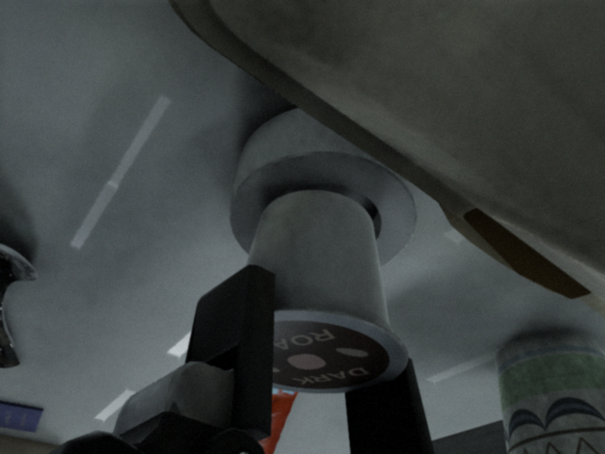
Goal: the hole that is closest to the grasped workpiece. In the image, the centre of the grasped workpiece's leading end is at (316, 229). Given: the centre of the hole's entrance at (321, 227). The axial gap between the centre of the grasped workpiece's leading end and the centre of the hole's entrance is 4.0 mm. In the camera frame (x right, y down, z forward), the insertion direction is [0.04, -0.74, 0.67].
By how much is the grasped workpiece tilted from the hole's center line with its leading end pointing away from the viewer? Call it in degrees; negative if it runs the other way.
-2
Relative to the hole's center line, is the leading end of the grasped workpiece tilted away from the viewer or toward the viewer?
Toward
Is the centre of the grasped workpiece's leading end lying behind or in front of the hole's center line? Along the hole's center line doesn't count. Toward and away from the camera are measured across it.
In front
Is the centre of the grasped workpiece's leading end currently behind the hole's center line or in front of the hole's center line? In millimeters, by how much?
3.3 mm in front
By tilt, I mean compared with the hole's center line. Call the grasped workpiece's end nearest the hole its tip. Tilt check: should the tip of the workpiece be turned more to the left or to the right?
left
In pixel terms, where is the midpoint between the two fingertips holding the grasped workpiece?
(313, 322)
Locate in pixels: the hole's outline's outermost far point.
(320, 263)
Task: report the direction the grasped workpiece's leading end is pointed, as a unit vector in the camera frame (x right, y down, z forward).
[0.07, -0.76, 0.64]
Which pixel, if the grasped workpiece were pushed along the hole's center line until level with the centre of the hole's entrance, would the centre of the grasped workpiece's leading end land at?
(316, 220)
